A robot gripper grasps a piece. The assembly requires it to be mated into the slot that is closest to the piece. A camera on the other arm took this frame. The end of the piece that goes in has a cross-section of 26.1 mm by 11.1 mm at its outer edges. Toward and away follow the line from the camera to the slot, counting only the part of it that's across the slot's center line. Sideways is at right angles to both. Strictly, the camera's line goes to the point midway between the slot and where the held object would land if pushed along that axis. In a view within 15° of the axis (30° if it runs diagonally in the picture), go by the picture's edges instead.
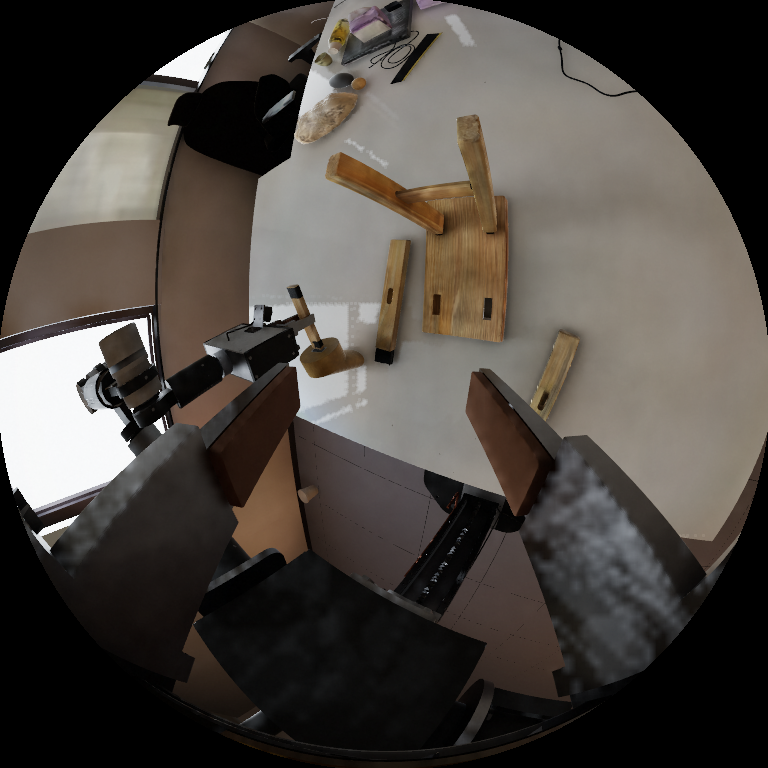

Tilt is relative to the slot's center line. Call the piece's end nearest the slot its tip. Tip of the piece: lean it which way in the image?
Right

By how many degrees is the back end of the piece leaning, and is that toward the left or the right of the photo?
3°, toward the right.

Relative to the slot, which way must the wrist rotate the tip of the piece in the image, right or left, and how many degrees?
Right, 3 degrees

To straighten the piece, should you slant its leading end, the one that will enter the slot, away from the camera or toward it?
toward
